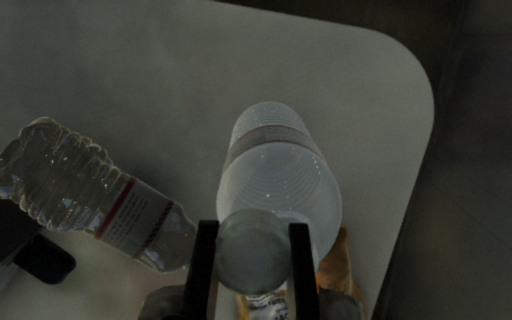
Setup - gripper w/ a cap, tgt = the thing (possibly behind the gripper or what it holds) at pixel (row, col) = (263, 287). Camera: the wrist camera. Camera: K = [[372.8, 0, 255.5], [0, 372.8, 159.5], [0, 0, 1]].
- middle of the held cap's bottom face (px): (252, 243)
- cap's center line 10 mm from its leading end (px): (252, 255)
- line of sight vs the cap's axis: 23°
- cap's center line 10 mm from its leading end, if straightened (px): (251, 259)
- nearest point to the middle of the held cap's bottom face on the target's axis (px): (288, 268)
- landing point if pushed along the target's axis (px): (252, 238)

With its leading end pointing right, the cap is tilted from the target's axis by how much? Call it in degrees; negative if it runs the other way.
-1

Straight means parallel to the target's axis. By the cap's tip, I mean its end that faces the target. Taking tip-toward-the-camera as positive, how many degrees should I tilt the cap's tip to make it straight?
8 degrees

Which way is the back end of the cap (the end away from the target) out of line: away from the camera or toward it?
Toward it

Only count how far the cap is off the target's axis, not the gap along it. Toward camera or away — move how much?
12 mm away from the camera.

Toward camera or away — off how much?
12 mm toward the camera.
